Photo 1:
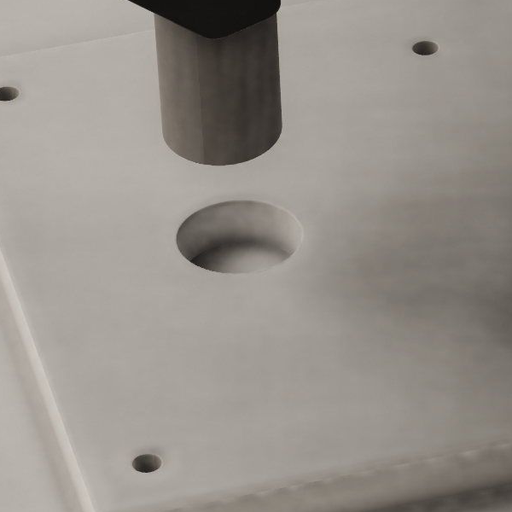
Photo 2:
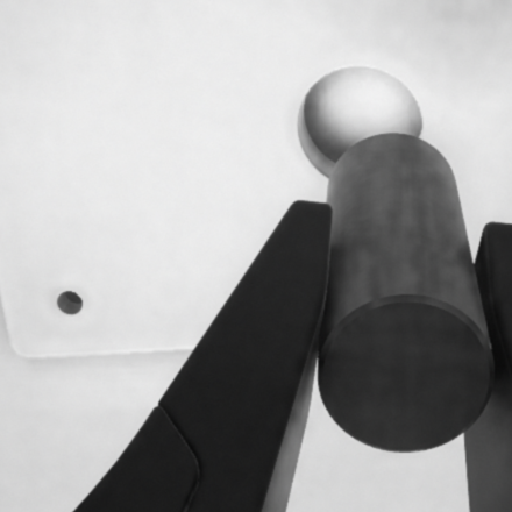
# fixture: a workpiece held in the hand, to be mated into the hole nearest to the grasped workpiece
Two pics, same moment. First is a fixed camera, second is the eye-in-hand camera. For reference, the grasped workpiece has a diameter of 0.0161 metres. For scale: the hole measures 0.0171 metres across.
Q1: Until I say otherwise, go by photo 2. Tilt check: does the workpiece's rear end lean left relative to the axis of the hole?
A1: no
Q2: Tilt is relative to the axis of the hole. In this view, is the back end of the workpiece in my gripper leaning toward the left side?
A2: No
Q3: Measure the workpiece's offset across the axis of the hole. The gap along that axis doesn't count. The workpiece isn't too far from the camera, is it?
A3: Yes, it is.
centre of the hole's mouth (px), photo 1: [239, 235]
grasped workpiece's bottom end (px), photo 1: [222, 130]
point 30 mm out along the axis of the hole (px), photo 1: [228, 53]
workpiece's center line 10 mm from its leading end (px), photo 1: [218, 71]
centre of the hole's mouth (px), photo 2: [360, 127]
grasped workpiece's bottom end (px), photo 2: [392, 194]
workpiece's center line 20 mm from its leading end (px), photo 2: [396, 255]
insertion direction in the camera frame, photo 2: [0.06, -0.39, 0.92]
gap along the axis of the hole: 21.5 mm
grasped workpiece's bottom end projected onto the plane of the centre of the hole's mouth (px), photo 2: [400, 143]
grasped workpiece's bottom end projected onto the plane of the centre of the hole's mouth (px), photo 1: [230, 260]
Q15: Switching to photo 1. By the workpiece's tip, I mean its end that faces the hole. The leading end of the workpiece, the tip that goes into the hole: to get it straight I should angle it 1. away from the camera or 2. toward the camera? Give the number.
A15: 2
